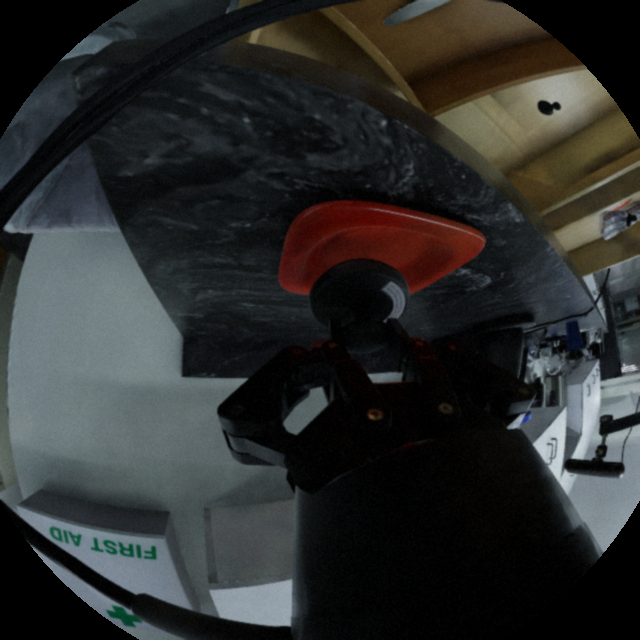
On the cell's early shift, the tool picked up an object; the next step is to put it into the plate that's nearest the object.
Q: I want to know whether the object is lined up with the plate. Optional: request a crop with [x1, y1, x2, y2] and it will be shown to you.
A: [140, 90, 530, 480]
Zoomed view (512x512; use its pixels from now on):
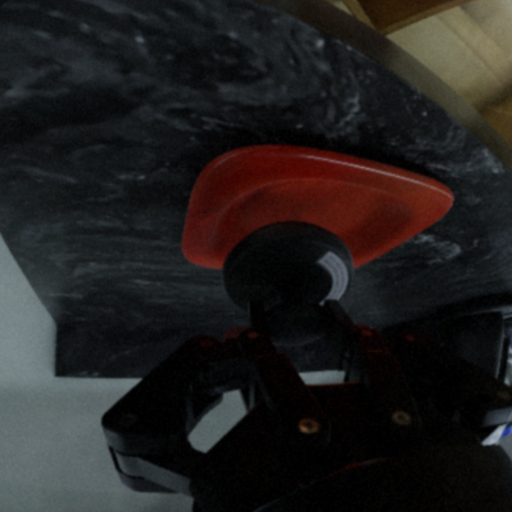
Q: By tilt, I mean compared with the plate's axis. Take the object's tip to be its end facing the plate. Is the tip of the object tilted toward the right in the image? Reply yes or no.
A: no
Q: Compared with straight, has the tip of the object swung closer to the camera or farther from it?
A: farther
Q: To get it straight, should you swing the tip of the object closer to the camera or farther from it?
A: closer
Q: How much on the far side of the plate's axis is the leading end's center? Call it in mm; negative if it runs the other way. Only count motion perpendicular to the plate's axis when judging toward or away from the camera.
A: -7.4
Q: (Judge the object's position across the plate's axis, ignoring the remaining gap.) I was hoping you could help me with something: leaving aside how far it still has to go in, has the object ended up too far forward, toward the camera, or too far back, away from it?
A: forward
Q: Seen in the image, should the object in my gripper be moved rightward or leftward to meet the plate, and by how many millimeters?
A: Rightward, 15.1 mm
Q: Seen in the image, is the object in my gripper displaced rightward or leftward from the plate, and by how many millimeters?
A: Leftward, 15.1 mm
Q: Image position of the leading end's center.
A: [286, 265]
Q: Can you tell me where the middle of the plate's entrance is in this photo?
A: [308, 236]
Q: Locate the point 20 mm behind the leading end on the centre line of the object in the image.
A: [290, 292]
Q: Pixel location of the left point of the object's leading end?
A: [231, 273]
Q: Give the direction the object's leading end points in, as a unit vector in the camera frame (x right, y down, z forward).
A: [-0.01, -0.79, 0.61]
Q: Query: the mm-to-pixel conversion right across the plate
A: 1.6
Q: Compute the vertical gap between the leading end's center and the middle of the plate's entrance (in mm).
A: 20.1 mm
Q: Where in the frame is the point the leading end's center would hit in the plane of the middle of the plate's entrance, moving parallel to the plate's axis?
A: [283, 234]
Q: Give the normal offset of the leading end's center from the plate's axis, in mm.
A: 16.8 mm
